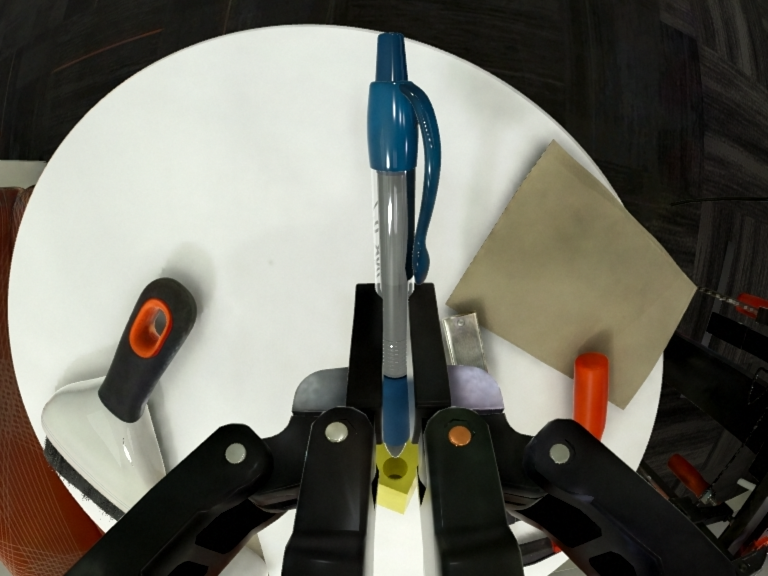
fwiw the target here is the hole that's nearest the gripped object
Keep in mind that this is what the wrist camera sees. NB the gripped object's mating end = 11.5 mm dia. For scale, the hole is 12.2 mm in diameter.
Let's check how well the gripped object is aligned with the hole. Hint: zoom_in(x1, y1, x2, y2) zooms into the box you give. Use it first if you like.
zoom_in(330, 380, 450, 500)
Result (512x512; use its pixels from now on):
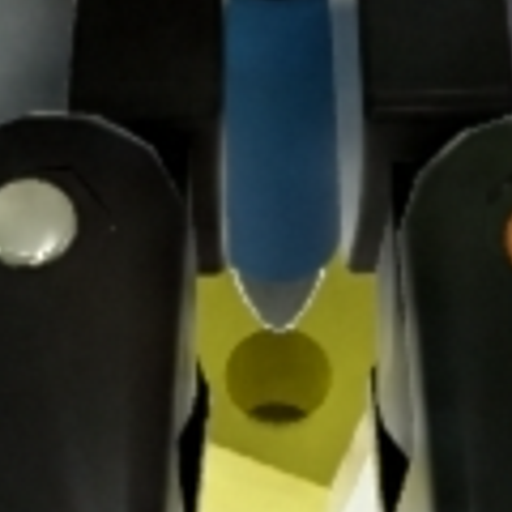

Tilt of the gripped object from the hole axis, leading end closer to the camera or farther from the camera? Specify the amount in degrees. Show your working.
Leading end at x=278, y=313
30 mm back along its center line: x=280, y=139
If it were straight, that would be at x=282, y=177
The difference has a component of 39.2 px farther from the camera
At about 10.53 px/mm, that's 39.2 / 10.53 = 3.7 mm
Its back end leans asin(3.7 / 30) = 7° that way, so its leading end points closer to the camera
So: 7° closer

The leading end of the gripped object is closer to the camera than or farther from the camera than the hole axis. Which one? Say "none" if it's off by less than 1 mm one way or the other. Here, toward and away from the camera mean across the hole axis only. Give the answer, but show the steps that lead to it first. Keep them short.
Leading end at x=278, y=313, hole at x=278, y=375
Gap along the axis ≈ 26.1 mm
Pushed straight in, it lands at x=275, y=398
Its miss has a component of 22.8 px closer to the camera
Scale that way ≈ 8.02 px/mm
Offset = 22.8 / 8.02 = 2.8 mm
So: closer
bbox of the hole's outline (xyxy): [224, 327, 331, 424]
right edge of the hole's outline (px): x=332, y=376
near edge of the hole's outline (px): x=276, y=424
